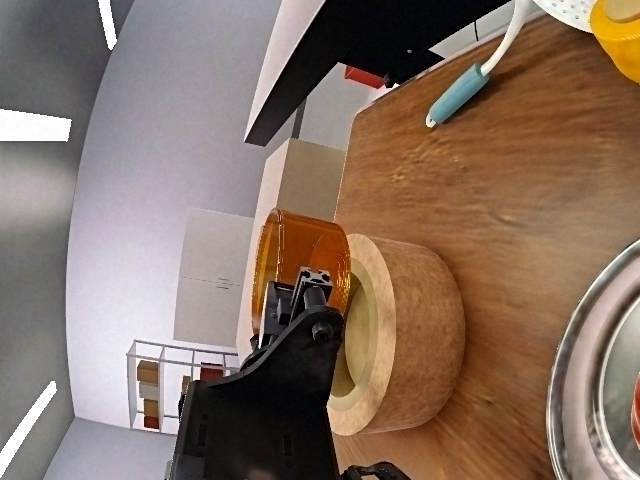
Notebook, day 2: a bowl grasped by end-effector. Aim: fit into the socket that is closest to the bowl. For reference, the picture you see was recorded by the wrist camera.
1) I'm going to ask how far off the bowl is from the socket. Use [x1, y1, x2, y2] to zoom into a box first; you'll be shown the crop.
[200, 80, 570, 450]
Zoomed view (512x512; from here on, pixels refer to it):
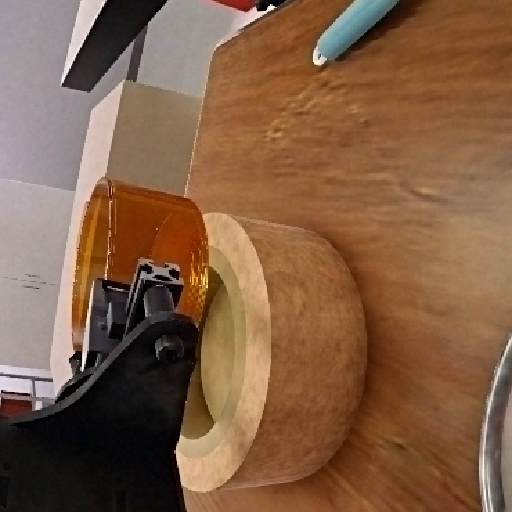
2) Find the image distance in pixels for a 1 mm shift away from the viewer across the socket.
0.9
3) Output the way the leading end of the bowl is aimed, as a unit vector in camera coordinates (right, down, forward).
[0.94, 0.16, 0.31]
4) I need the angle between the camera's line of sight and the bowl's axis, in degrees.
70
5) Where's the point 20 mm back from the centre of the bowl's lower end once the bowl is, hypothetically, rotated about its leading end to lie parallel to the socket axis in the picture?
(131, 276)
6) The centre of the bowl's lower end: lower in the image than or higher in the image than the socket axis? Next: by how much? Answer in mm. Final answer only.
31.9 mm higher
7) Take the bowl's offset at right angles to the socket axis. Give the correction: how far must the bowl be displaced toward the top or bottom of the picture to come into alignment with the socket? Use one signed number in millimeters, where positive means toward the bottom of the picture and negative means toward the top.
+31.9 mm
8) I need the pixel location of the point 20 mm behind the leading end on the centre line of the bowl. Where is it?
(131, 276)
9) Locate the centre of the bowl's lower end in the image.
(173, 281)
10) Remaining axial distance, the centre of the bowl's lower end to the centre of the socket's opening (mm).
12.0 mm
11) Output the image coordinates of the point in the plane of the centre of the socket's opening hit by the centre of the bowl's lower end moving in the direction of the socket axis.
(196, 284)
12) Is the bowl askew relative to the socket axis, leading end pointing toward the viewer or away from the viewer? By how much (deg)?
0°
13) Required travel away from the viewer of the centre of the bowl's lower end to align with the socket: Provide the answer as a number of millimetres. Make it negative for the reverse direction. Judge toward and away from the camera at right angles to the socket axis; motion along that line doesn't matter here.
-1.0
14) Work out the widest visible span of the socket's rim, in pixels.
175
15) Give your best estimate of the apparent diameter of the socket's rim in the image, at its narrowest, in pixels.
74
